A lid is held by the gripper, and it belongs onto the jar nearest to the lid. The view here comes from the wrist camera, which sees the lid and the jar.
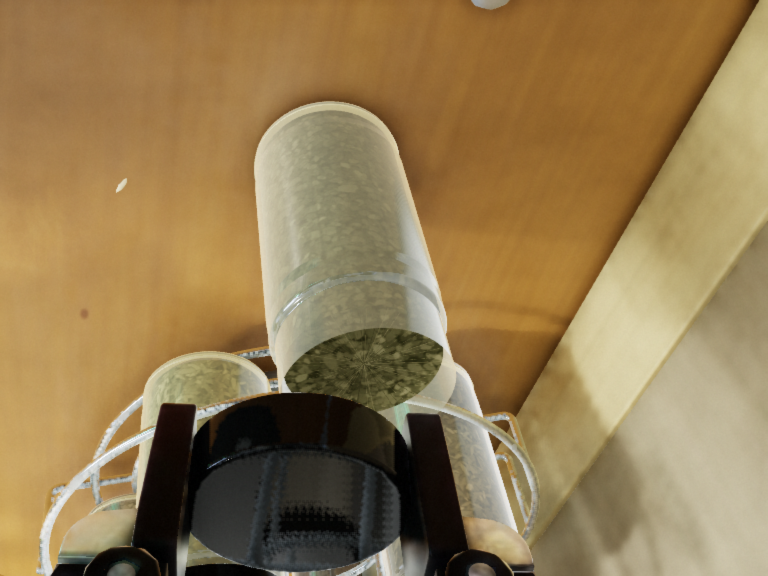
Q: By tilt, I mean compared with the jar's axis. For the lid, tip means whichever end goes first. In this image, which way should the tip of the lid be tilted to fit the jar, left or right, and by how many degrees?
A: Left, 6 degrees

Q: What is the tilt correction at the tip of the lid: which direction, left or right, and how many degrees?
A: Left, 6°

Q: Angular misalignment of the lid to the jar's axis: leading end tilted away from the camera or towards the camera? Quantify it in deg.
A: Away, 1°
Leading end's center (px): (299, 462)
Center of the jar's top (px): (364, 363)
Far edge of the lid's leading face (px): (311, 521)
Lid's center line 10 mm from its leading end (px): (298, 504)
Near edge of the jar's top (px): (358, 306)
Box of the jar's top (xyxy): [283, 307, 442, 414]
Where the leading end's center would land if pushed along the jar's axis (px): (290, 376)
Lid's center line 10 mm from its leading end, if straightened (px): (304, 504)
